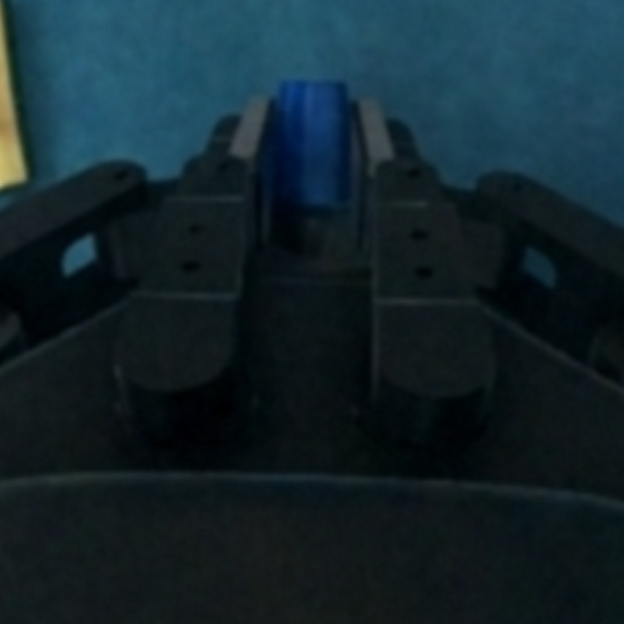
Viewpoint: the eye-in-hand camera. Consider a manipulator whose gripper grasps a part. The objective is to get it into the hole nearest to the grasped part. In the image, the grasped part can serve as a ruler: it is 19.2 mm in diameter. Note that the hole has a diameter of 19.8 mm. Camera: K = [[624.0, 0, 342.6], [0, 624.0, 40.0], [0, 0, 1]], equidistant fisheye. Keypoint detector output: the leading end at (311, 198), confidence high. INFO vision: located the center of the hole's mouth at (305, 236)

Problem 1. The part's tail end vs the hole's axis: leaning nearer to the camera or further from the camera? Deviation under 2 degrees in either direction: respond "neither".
Further

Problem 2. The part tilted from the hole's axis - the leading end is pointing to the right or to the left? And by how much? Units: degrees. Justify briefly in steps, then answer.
Leading end at (311, 198)
20 mm back along its center line: (312, 117)
If it were straight, that would be at (330, 123)
The difference has a component of 19.1 px to the left
At about 4.16 px/mm, that's 19.1 / 4.16 = 4.6 mm
Its tail end leans asin(4.6 / 20) = 13° that way, so its leading end points to the right
Answer: 13 degrees right

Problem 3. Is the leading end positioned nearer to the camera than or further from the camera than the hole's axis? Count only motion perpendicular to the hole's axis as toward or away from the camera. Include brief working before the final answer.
Leading end at (311, 198), hole at (305, 236)
Gap along the axis ≈ 4.1 mm
Pushed straight in, it lands at (307, 212)
Its miss has a component of 22.8 px further from the camera
Scale that way ≈ 1.84 px/mm
Offset = 22.8 / 1.84 = 12.4 mm
Answer: Further

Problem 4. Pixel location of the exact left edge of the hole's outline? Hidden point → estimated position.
(264, 225)

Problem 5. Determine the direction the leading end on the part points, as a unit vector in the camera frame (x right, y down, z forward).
[-0.02, 1.00, -0.08]

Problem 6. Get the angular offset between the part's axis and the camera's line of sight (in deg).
80

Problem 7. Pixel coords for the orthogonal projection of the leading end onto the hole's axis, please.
(309, 220)
